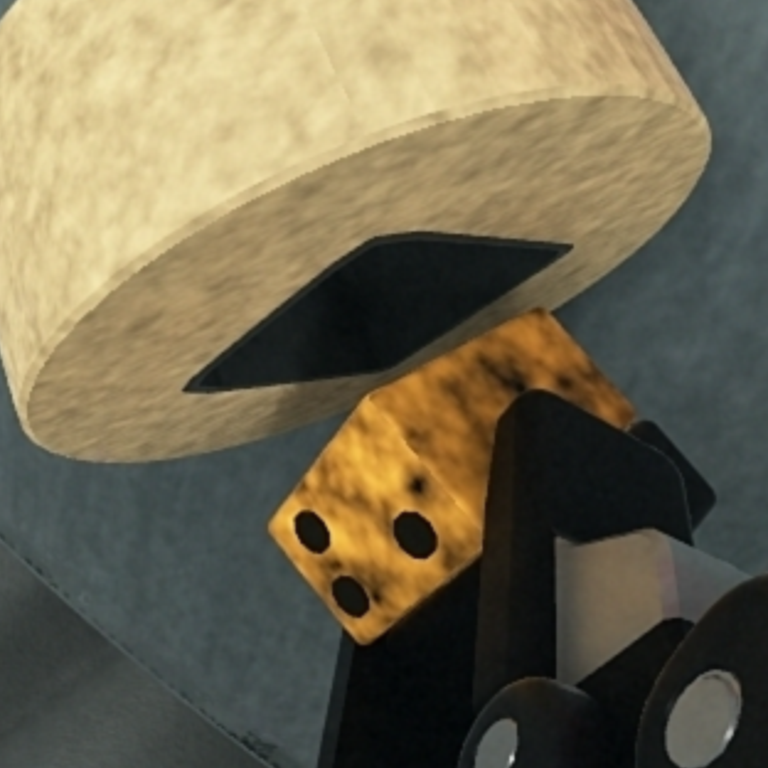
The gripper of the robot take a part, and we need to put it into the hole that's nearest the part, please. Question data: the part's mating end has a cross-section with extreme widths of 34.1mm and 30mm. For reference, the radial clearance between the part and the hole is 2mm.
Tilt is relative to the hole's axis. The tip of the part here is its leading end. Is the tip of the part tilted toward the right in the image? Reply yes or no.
no

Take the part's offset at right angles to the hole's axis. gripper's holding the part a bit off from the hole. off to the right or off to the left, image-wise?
to the left

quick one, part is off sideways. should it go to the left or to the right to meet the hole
to the right
